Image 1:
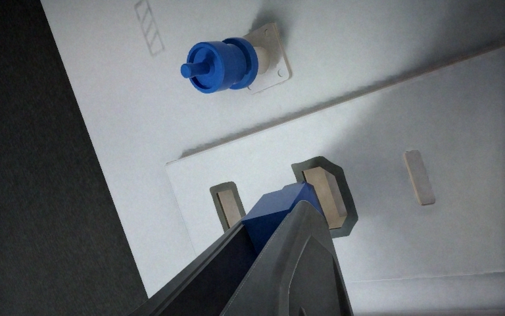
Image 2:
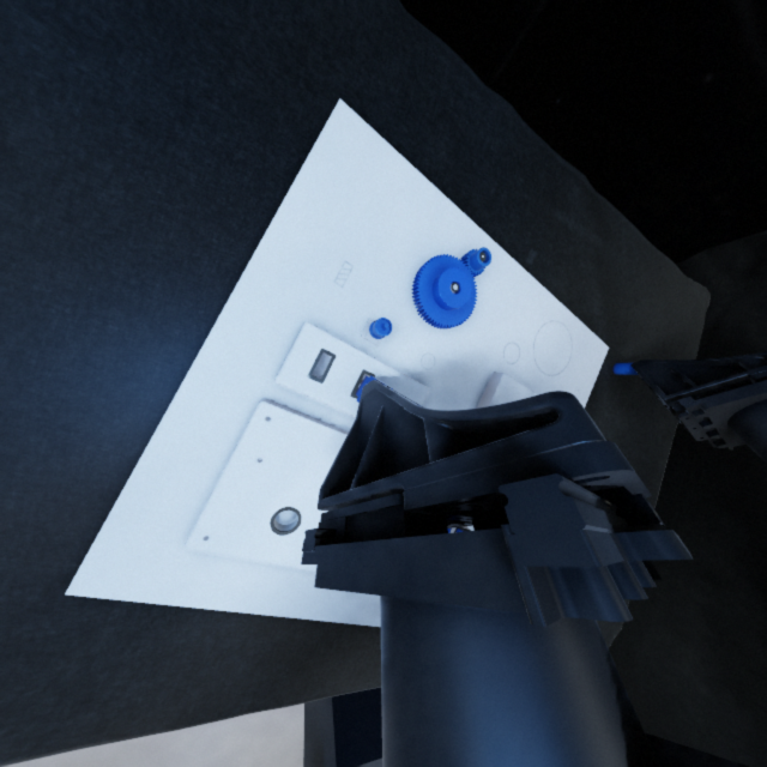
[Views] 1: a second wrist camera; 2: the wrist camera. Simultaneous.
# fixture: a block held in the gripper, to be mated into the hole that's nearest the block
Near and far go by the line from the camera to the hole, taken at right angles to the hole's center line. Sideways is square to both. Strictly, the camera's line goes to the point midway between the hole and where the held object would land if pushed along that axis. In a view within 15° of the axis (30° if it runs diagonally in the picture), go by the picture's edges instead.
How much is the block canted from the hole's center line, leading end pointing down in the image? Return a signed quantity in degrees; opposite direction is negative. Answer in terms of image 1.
-12

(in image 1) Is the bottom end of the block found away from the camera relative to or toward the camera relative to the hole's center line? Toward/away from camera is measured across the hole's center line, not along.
Away

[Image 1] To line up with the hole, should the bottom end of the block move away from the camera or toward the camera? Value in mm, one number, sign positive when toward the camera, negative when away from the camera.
2.1

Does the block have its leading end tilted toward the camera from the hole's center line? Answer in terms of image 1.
No

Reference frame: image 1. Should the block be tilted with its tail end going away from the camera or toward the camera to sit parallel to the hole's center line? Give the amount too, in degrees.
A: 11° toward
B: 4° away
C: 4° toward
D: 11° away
D
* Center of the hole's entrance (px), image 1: [326, 198]
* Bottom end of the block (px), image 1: [307, 209]
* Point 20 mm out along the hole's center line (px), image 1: [289, 223]
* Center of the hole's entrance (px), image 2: [365, 386]
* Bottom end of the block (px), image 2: [364, 386]
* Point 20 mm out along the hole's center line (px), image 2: [371, 389]
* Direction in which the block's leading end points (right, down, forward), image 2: [-0.45, -0.31, 0.84]
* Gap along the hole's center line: 7.3 mm
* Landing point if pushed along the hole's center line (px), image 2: [362, 385]
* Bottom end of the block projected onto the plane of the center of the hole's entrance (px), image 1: [320, 201]

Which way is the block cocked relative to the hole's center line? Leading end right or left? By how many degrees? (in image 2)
Left, 9°

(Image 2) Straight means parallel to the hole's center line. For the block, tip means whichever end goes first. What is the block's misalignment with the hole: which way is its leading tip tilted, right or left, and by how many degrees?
Left, 9 degrees

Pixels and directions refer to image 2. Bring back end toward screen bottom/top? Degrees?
Toward screen top, 14°

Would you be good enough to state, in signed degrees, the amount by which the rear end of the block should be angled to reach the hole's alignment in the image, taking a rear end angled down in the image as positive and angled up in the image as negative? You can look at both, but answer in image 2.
-14°
